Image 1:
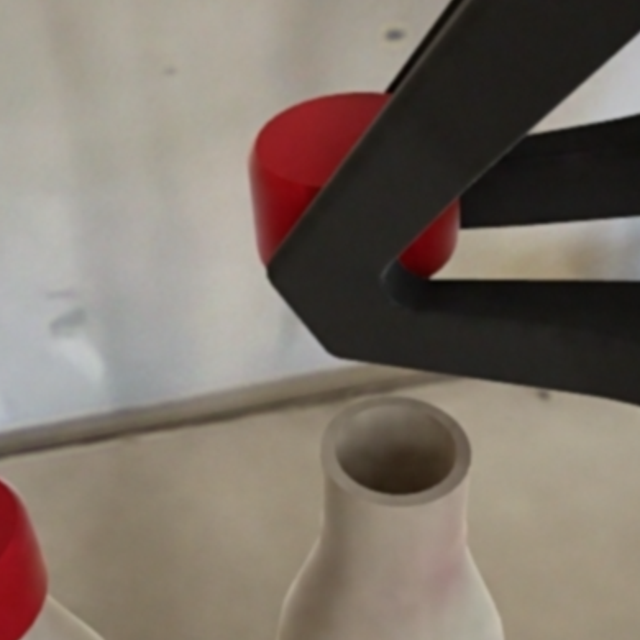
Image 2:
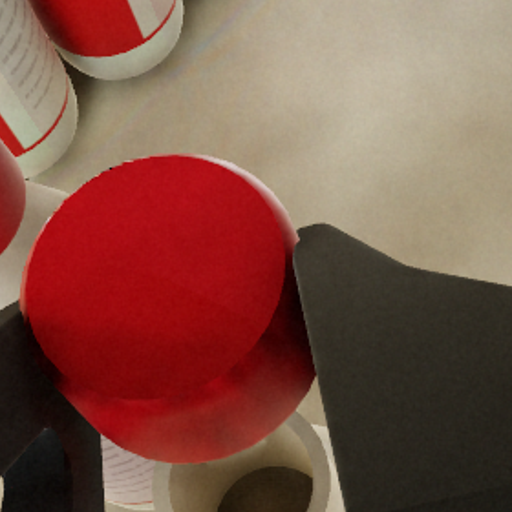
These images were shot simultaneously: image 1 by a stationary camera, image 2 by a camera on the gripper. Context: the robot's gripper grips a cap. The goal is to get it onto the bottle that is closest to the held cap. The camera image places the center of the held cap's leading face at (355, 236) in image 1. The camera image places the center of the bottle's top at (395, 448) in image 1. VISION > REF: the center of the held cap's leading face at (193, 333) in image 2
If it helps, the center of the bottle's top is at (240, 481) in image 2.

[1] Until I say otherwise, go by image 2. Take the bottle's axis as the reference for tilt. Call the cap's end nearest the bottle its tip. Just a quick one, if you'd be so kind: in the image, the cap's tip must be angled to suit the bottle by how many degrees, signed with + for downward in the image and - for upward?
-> -2°

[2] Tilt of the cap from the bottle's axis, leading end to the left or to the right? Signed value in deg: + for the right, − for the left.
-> +2

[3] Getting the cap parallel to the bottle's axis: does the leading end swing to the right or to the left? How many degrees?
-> 2° left

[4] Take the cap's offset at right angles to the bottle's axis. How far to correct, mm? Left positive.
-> 1 mm

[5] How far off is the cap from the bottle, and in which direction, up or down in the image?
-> 7 mm up
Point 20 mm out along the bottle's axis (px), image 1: (398, 341)
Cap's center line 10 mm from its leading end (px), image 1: (351, 168)
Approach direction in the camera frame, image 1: [0.08, 0.80, 0.59]
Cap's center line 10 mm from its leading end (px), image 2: (166, 292)
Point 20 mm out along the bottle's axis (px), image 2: (209, 439)
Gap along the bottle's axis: 34 mm
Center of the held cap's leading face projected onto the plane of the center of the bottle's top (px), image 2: (249, 424)
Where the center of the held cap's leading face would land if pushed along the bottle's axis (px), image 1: (356, 426)
